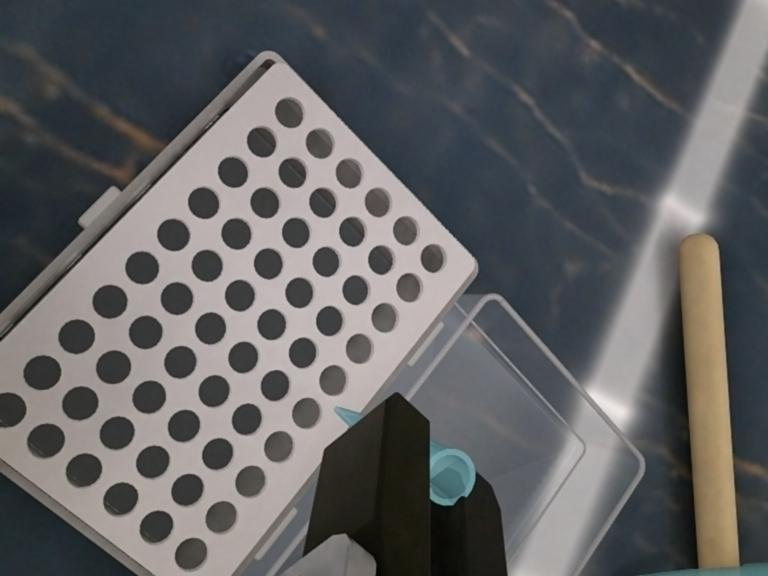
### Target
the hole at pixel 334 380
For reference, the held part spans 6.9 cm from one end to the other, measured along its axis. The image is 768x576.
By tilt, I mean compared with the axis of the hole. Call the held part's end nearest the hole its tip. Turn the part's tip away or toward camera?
toward
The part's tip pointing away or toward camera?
away
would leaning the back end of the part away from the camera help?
yes
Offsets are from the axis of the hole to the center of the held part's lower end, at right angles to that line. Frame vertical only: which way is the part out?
Toward the bottom
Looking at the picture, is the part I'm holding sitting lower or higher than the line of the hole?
lower
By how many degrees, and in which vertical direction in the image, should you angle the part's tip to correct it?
4° down
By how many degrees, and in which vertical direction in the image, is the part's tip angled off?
4° up
